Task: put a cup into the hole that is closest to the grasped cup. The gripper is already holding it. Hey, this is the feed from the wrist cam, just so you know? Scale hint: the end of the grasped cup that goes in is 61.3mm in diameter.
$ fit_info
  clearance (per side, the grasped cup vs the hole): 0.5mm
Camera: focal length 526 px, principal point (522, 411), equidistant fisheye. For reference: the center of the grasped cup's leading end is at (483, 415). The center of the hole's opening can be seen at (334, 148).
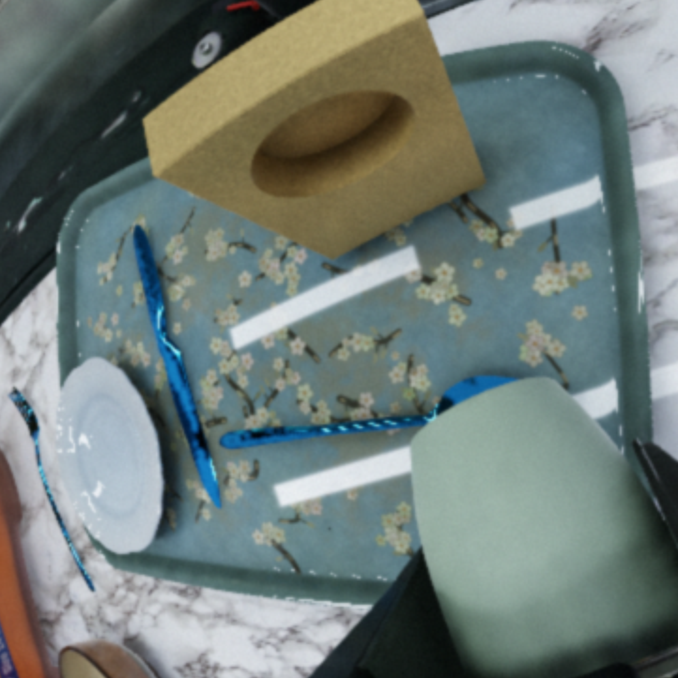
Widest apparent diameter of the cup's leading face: 161 px
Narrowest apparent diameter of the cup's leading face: 41 px
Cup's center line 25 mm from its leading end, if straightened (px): (517, 489)
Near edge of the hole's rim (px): (313, 103)
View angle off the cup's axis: 76°
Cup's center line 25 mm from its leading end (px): (517, 489)
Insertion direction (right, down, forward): [-0.41, -0.91, -0.05]
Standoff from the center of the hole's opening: 108.2 mm
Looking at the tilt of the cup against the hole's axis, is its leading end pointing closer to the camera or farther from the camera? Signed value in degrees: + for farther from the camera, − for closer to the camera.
16
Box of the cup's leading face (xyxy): [408, 374, 556, 451]
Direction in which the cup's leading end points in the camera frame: [-0.42, -0.88, 0.23]
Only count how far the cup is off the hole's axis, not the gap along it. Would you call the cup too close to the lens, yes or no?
Yes
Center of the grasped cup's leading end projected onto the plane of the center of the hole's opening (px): (357, 127)
